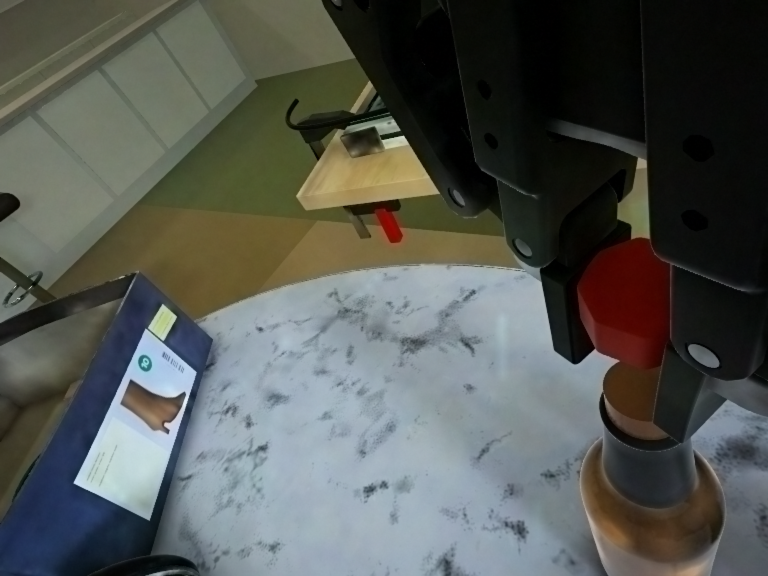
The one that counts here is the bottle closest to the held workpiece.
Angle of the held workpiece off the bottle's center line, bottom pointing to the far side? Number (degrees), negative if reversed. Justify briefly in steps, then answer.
If it were straight, the held workpiece would be seen about 38° from end-on
It's seen about 30° from end-on
Its back end leans 38 - 30 = 8° to the near side, so its bottom points to the far side
=> 8
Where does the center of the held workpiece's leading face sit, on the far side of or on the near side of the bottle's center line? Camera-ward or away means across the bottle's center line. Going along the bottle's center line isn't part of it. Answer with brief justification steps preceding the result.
Bottom at (642, 317), bottle at (642, 387)
Gap along the axis ≈ 36.7 mm
Pushed straight on, it lands at (645, 401)
Its miss has a component of 13.9 px to the near side
Scale that way ≈ 3.25 px/mm
Offset = 13.9 / 3.25 = 4.3 mm
=> Near side
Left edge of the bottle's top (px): (602, 385)
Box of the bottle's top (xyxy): [602, 357, 686, 421]
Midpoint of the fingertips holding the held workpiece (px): (638, 366)
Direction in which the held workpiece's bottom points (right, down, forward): [0.41, 0.55, 0.72]
